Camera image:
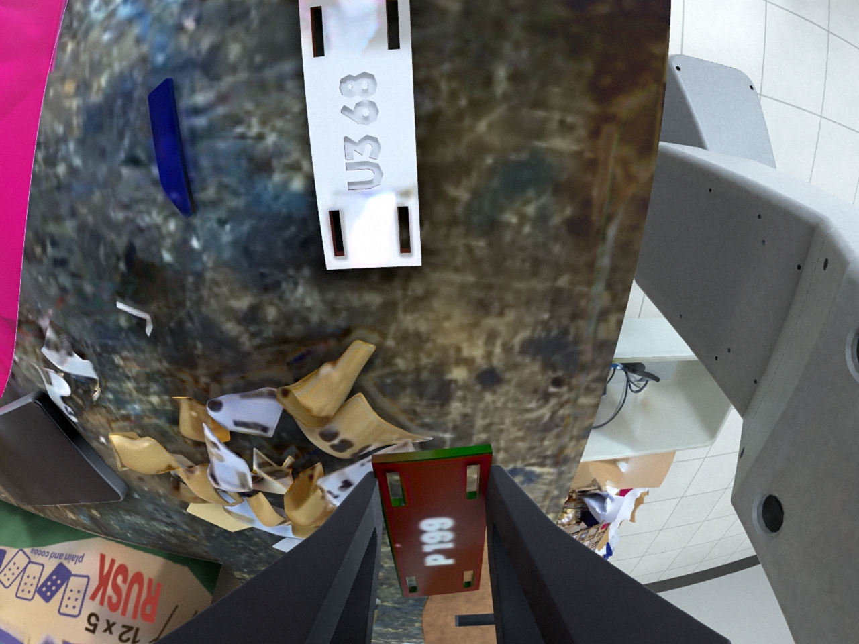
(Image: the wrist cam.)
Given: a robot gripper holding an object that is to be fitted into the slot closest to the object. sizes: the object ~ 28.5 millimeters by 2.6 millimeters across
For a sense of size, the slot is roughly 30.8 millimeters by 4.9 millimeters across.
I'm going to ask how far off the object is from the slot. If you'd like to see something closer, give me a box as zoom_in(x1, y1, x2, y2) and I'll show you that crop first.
zoom_in(330, 350, 610, 630)
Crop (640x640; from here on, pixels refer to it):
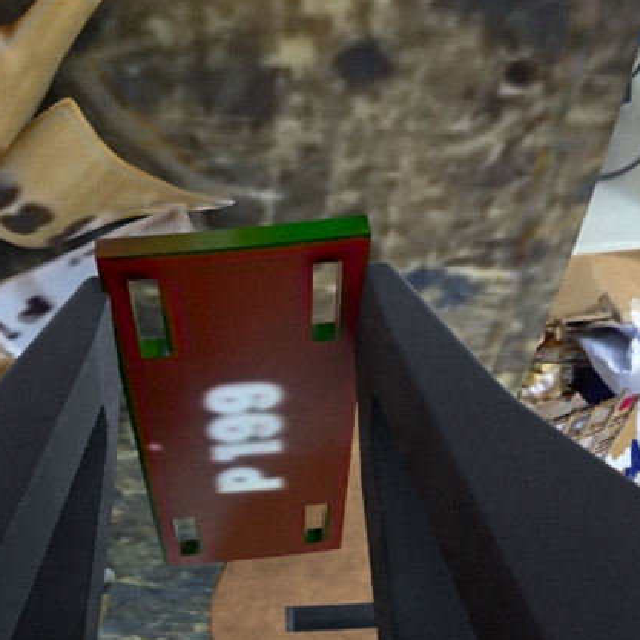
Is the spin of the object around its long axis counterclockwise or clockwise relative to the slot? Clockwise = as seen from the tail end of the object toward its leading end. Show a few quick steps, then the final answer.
Across its leading end, its midline runs from (164, 559) to (339, 542)
Matched to the slot, that would run from (164, 551) to (340, 549)
So it's rolled about 6° counterclockwise
Answer: counterclockwise
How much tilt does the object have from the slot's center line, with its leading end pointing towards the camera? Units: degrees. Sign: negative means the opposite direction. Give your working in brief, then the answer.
If it were straight, the object would be seen about 24° from end-on
It's seen about 24° from end-on
Its tail end leans 24 - 24 = 0°
Answer: 0
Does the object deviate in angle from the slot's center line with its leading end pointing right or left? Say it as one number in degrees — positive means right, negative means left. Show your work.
Leading end at (252, 552)
50 mm back along its center line: (242, 394)
If it were straight, that would be at (235, 395)
The difference has a component of 6.5 px right
At about 8.05 px/mm, that's 6.5 / 8.05 = 0.8 mm
Its tail end leans asin(0.8 / 50) = 1° that way, so its leading end points left
Answer: -1
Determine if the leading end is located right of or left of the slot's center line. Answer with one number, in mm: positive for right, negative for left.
-22.0
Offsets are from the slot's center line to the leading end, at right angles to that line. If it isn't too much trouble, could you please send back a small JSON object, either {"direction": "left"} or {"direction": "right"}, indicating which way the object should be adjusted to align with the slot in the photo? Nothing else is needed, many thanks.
{"direction": "right"}
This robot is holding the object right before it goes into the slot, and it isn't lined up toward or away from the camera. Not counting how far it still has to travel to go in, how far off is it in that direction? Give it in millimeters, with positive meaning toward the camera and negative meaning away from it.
-2.7 mm
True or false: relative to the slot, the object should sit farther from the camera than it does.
False
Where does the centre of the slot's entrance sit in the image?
(379, 614)
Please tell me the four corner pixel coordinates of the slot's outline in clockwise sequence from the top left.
(293, 607), (463, 595), (466, 619), (293, 631)
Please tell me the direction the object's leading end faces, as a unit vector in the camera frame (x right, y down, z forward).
[0.04, 0.86, 0.51]
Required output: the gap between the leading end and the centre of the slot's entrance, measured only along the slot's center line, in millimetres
23.1 mm
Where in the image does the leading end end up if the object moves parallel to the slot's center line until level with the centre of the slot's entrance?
(257, 600)
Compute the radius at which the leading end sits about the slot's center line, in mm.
22.1 mm
